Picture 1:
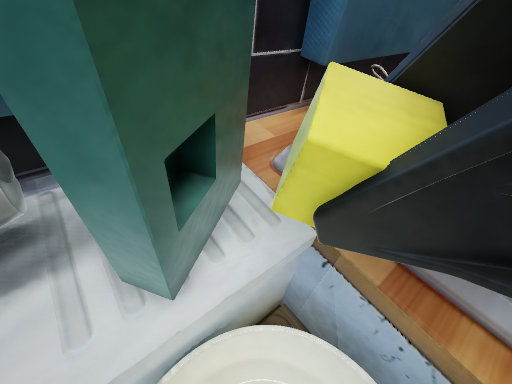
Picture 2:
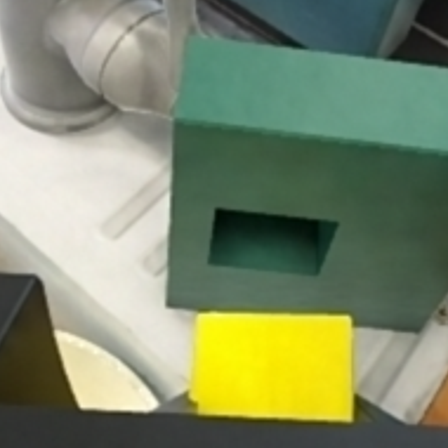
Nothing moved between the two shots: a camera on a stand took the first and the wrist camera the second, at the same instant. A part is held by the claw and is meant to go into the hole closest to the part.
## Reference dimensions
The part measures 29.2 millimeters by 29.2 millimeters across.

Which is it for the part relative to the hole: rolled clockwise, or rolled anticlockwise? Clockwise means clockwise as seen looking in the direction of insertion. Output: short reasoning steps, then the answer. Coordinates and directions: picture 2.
Across its leading end, its midline runs from [210, 331] to [352, 333]
Matched to the hole, that would run from [209, 327] to [350, 337]
So it's rolled about 13° anticlockwise
=> anticlockwise

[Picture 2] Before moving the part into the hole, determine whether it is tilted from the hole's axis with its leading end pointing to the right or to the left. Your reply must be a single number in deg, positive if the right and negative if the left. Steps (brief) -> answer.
Leading end at [280, 332]
10 mm back along its center line: [278, 385]
If it were straight, that would be at [278, 383]
The difference has a component of 0.6 px to the right
At about 5.09 px/mm, that's 0.6 / 5.09 = 0.1 mm
Its rear end leans asin(0.1 / 10) = 1° that way, so its leading end points to the left
=> -1

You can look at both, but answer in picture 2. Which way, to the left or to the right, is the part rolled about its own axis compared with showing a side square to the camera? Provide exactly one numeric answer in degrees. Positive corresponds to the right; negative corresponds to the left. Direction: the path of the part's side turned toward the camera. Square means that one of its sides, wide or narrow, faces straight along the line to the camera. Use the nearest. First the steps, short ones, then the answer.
Across its leading end, its midline runs from [210, 331] to [352, 333]
Square to the camera, that would run from [209, 329] to [352, 335]
So it's rolled about 6° to the left
=> -6

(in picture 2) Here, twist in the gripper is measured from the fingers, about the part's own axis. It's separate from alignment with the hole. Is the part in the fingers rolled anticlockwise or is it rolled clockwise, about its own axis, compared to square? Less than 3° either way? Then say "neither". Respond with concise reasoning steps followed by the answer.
Across its leading end, its midline runs from [210, 331] to [352, 333]
Square in the fingers, that would run from [209, 329] to [351, 336]
So it's rolled about 7° anticlockwise
=> anticlockwise

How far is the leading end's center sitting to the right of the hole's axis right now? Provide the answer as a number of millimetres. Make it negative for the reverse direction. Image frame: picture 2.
+3.6

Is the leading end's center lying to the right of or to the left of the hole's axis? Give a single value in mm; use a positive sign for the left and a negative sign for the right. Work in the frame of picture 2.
-3.6

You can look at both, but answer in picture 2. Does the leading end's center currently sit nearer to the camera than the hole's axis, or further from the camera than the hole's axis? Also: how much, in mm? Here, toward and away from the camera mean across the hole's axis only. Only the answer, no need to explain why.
nearer, 19.5 mm

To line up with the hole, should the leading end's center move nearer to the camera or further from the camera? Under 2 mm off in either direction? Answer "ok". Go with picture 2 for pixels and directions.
further

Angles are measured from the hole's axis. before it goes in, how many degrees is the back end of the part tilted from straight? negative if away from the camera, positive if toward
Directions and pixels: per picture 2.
-9°

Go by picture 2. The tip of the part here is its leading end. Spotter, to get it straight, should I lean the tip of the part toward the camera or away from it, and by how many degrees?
Away from the camera, 9°
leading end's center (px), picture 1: [297, 140]
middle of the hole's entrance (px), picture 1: [197, 172]
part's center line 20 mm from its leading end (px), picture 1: [369, 168]
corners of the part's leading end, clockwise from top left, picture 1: [330, 59], [307, 137], [269, 210], [292, 142]
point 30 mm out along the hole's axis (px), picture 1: [283, 197]
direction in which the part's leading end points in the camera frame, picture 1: [-0.93, -0.36, 0.02]
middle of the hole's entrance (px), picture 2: [270, 244]
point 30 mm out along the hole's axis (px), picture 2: [262, 366]
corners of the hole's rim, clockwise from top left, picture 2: [215, 207], [339, 221], [318, 276], [207, 264]
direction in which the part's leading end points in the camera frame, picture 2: [0.04, -0.82, 0.57]
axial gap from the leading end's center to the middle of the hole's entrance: 29.7 mm
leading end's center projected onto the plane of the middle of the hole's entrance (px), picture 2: [286, 205]
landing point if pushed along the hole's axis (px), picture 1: [194, 114]

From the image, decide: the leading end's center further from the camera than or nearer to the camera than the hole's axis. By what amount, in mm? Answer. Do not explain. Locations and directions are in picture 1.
nearer, 10.6 mm

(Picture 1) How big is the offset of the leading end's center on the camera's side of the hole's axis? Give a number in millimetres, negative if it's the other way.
+10.6

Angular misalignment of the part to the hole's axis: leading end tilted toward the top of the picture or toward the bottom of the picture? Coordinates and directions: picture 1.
up

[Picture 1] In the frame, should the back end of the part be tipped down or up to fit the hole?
up
